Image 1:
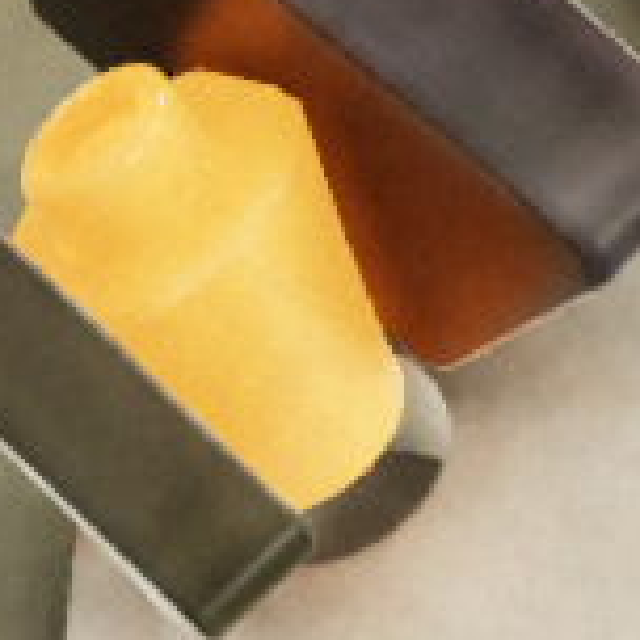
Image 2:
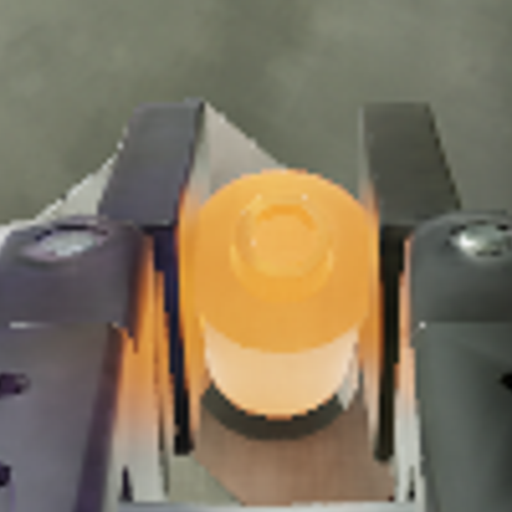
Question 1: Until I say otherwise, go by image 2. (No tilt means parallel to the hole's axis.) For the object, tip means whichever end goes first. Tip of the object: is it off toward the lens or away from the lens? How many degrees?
Away from the lens, 6°
